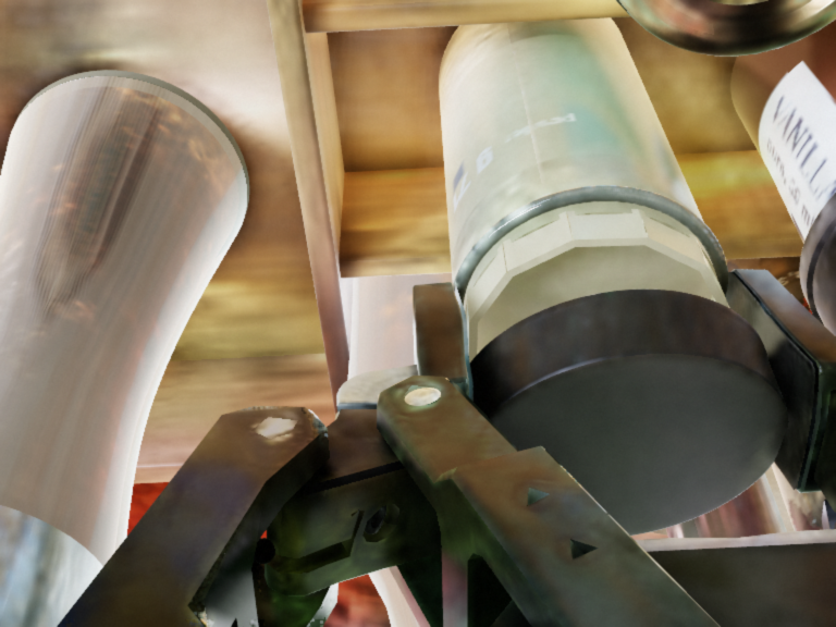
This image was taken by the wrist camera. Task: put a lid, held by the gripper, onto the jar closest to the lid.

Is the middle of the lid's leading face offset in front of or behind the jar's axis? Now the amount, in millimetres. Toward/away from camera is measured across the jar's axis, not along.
2.6 mm behind
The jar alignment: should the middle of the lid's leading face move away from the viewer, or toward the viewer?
toward
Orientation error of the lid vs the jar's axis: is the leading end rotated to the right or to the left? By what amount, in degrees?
0 degrees
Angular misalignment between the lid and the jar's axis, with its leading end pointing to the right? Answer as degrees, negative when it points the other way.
0
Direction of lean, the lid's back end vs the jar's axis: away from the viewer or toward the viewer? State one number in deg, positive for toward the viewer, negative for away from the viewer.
-8
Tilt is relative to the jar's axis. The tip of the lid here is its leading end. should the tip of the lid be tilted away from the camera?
yes
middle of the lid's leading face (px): [607, 396]
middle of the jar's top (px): [597, 343]
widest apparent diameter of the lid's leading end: 319 px
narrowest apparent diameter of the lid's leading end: 185 px
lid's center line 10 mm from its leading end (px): [620, 448]
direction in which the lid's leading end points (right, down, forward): [-0.06, -0.74, 0.67]
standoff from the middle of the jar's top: 9.9 mm
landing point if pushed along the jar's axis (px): [598, 355]
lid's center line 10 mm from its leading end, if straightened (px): [618, 442]
